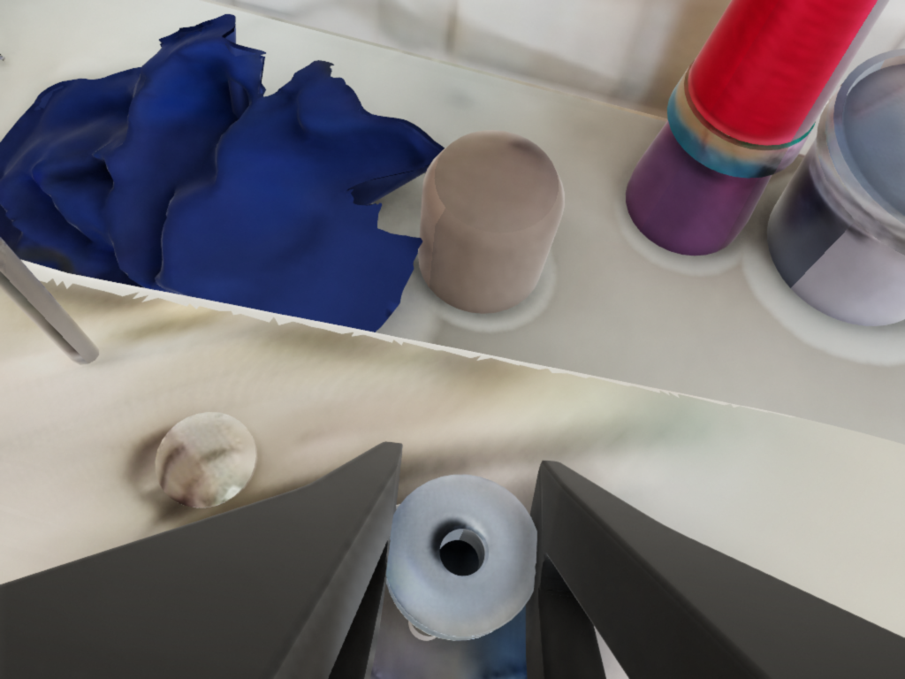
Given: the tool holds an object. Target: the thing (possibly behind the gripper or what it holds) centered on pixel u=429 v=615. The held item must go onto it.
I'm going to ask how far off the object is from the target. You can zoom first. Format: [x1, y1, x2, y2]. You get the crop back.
[360, 440, 580, 660]
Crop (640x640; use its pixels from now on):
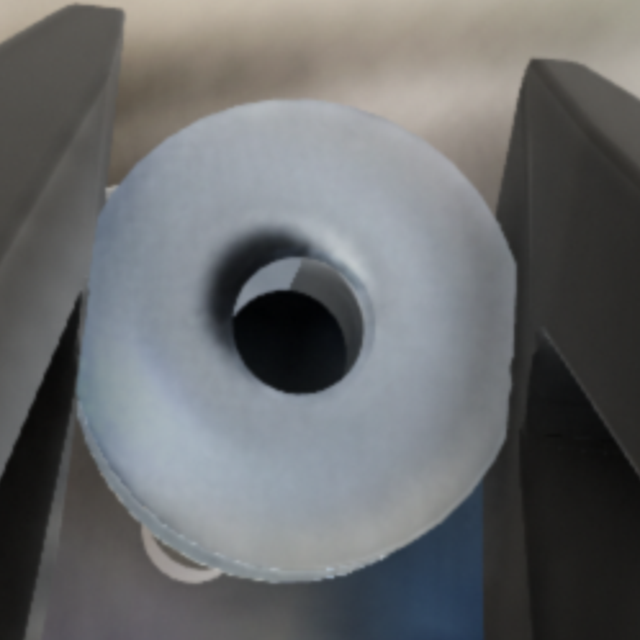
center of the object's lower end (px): (284, 353)
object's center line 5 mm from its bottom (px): (293, 336)
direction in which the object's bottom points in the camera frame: [-0.07, 0.42, 0.90]
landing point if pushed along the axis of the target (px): (280, 360)

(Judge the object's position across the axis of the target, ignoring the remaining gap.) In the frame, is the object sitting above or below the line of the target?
Above

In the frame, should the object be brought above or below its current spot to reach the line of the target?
Below

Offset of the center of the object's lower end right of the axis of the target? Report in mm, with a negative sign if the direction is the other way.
3.7

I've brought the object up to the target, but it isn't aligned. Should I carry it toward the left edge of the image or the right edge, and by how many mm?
The left edge, 3.7 mm
